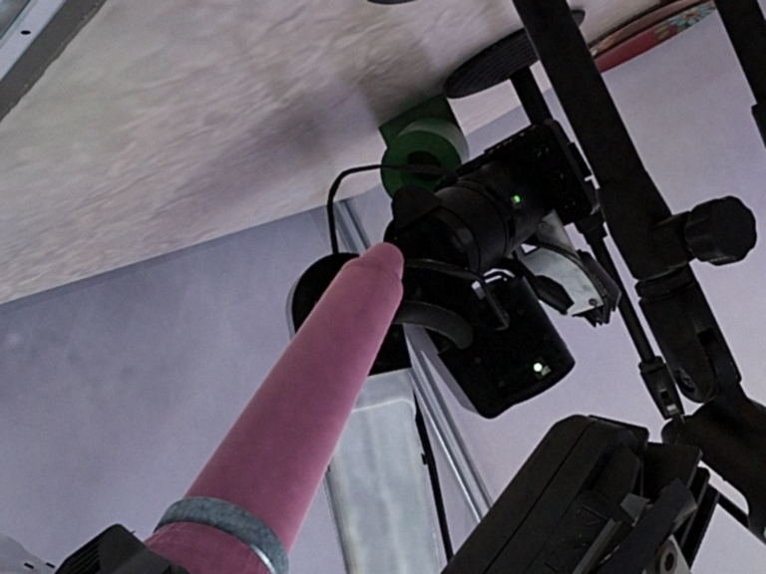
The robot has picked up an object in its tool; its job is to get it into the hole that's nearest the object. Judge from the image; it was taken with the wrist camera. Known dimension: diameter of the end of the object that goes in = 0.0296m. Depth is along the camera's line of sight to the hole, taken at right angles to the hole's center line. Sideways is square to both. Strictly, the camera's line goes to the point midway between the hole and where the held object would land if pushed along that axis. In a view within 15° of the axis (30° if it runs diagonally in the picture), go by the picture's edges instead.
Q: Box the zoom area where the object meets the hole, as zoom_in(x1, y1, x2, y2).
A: zoom_in(200, 50, 610, 460)
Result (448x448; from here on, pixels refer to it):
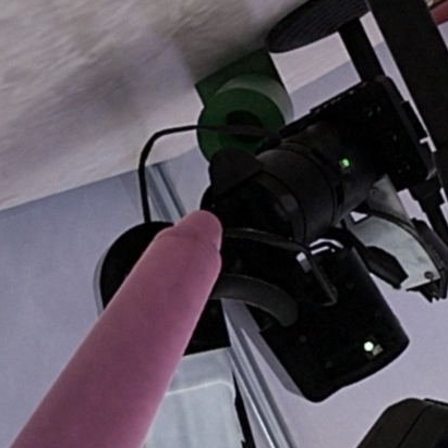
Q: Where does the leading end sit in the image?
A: [203, 226]
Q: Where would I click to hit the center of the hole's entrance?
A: [240, 133]
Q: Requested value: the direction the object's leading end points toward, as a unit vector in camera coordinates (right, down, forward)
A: [0.27, -0.52, 0.82]
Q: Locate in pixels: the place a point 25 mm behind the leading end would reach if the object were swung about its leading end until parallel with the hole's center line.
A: [190, 247]
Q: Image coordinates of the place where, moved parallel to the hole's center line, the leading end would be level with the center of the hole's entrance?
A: [263, 119]
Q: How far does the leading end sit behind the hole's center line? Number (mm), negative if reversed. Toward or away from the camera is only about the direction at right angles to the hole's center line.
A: -16
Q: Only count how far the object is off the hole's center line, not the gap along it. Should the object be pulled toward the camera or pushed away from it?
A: pushed
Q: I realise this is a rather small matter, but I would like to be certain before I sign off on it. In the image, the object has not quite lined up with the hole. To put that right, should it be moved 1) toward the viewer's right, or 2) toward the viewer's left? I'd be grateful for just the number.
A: 2
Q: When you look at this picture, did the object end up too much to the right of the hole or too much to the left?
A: right
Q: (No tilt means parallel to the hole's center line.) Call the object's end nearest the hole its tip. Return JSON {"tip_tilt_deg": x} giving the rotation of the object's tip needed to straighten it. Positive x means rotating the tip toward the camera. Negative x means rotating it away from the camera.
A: {"tip_tilt_deg": -10}
